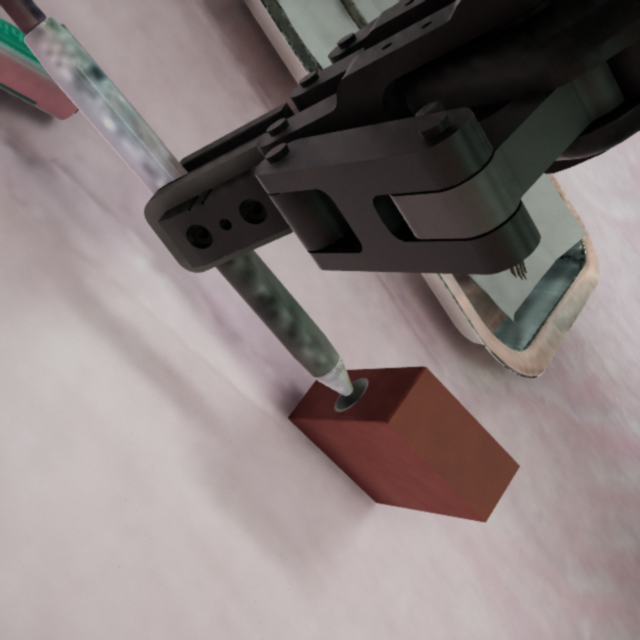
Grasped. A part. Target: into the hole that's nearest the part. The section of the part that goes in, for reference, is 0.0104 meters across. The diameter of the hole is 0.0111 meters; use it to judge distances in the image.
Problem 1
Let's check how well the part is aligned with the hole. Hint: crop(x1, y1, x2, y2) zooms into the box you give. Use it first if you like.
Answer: crop(220, 270, 380, 430)
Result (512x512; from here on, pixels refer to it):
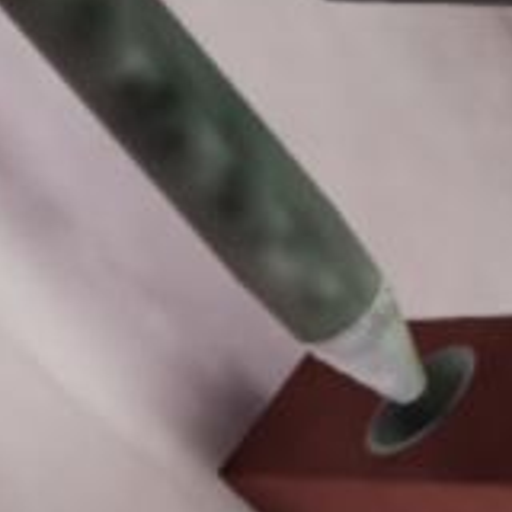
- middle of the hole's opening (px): (419, 399)
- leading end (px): (414, 393)
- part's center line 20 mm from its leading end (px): (273, 228)
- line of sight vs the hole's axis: 67°
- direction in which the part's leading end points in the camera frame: [0.60, 0.72, 0.35]
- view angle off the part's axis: 65°
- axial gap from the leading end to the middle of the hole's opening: 3 mm
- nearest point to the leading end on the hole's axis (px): (394, 373)
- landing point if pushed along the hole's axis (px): (440, 418)
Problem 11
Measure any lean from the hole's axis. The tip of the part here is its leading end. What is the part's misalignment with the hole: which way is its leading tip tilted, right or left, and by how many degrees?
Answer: Left, 4 degrees
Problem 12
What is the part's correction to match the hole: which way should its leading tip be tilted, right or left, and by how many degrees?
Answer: Right, 4 degrees
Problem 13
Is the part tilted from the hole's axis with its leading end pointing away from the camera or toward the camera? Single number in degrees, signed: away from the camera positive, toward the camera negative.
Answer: 2
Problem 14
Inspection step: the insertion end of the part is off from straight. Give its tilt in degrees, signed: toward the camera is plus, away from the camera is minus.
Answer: -2°
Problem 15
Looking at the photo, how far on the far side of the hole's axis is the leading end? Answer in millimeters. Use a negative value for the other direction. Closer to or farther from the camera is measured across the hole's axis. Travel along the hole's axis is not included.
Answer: -6
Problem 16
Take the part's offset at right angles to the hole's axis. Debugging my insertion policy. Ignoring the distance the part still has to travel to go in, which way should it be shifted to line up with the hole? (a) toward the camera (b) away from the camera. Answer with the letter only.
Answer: b
